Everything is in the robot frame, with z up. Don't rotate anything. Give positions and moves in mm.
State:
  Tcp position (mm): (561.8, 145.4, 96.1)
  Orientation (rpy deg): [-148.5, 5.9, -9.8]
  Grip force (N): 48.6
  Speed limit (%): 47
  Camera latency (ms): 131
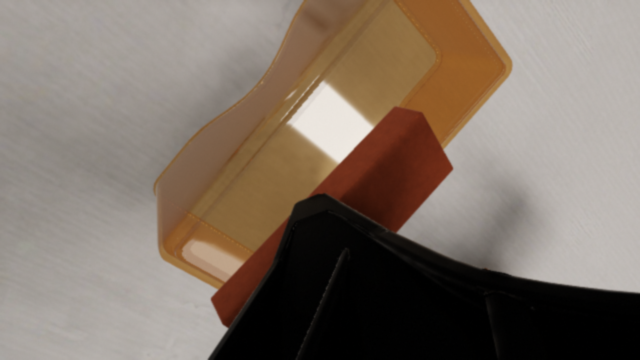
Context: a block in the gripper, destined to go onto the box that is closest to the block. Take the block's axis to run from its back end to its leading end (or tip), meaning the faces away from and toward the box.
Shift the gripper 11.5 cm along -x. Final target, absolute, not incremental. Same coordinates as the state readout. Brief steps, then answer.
Now at (561.8, 145.4, 96.1)
Move by (-115.0, 0.0, 0.0)
x: 561.8 - 115.0 = 446.8
y: 145.4 + 0.0 = 145.4
z: 96.1 + 0.0 = 96.1
Answer: (446.8, 145.4, 96.1)
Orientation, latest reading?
[-148.5, 5.9, -9.8]
